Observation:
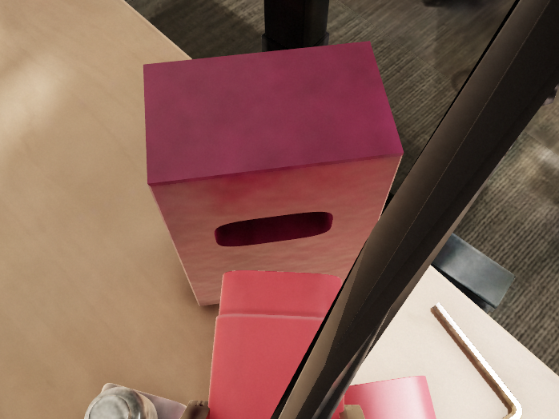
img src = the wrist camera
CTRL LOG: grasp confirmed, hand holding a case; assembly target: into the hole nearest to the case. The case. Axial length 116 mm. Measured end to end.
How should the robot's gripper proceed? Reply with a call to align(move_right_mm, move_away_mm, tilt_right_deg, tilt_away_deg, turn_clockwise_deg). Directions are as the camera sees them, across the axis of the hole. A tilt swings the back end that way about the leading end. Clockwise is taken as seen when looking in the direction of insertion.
align(0.0, 0.1, 11, 0, 0)

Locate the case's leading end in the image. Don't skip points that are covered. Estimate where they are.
(282, 281)

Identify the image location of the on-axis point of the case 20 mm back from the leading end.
(279, 339)

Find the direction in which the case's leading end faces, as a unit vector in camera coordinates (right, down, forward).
[0.04, -0.88, 0.47]

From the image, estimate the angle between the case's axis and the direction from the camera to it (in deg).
71

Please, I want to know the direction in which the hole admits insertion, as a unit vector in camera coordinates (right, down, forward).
[-0.15, -0.87, 0.47]

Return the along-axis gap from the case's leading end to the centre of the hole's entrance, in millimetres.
19.7

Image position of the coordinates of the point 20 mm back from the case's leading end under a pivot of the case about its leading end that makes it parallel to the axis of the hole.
(291, 339)

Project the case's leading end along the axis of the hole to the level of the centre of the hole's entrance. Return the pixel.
(274, 229)
